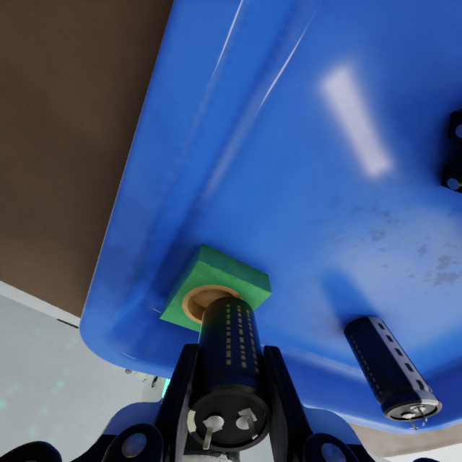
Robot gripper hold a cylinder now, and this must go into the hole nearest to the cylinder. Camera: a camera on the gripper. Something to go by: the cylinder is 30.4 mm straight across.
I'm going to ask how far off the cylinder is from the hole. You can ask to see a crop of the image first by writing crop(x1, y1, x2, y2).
crop(100, 212, 350, 462)
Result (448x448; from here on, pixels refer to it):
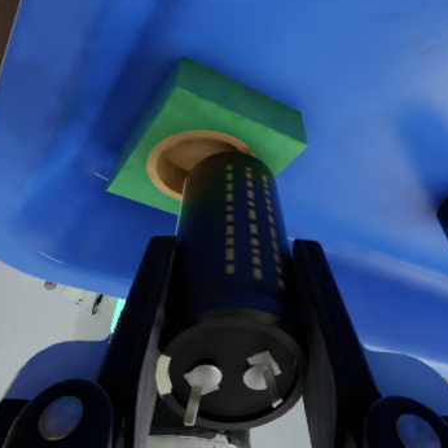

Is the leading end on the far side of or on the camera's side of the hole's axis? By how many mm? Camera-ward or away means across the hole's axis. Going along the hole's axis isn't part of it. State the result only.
Far side, 1.5 mm

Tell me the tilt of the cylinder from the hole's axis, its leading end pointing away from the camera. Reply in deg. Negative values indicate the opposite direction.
17

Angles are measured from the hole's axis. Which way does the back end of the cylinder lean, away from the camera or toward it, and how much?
Toward the camera, 17 degrees.

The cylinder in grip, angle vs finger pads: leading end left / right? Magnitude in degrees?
Left, 1°

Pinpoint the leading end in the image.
x=230, y=191

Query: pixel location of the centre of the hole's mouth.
x=202, y=170

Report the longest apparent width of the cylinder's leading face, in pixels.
94 px

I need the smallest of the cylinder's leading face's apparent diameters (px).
80 px

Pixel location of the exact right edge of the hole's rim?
x=249, y=171

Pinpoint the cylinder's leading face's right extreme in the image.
x=277, y=192

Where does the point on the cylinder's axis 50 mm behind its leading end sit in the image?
x=232, y=364

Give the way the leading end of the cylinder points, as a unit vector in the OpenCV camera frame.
[-0.02, -0.24, 0.97]

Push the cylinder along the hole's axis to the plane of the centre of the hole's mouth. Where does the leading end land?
x=230, y=173

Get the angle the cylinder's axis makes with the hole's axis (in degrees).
17°
